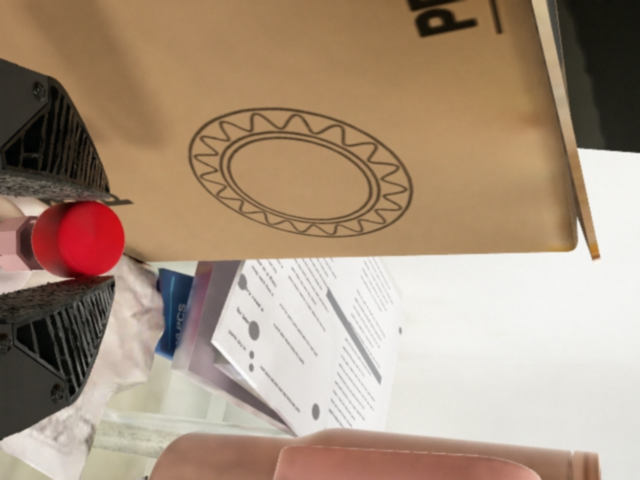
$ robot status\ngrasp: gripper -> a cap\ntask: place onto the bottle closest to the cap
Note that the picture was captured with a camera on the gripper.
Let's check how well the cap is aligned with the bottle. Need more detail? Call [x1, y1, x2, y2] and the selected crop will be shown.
[0, 150, 170, 320]
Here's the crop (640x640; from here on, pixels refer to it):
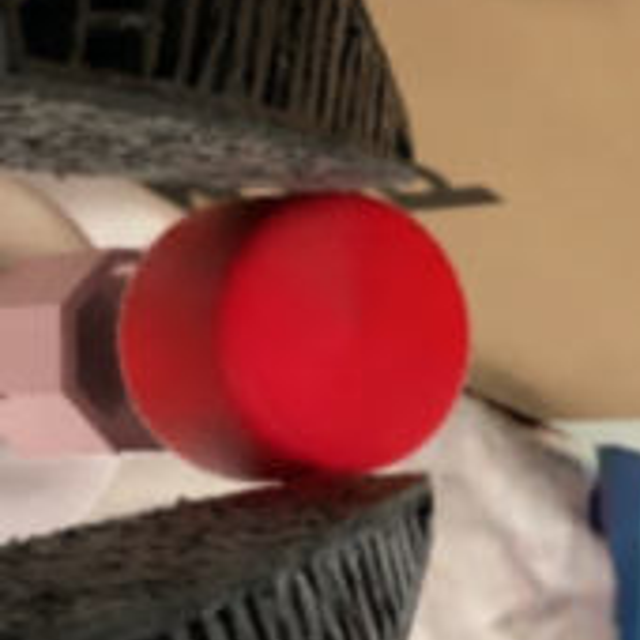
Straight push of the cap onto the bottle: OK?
Not yet. Tilt the cap's rear end 10° away from the camera, pivoting on its leading end. Then guide it straight on.
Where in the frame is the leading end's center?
[248, 341]
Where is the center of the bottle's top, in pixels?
[152, 349]
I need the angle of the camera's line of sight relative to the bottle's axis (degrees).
40°
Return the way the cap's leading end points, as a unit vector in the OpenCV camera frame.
[-0.82, 0.05, 0.57]
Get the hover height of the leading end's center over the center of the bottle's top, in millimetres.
11 mm
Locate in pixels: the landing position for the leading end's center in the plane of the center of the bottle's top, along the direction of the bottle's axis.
[155, 348]
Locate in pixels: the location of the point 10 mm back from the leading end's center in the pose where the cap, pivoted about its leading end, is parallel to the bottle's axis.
[335, 334]
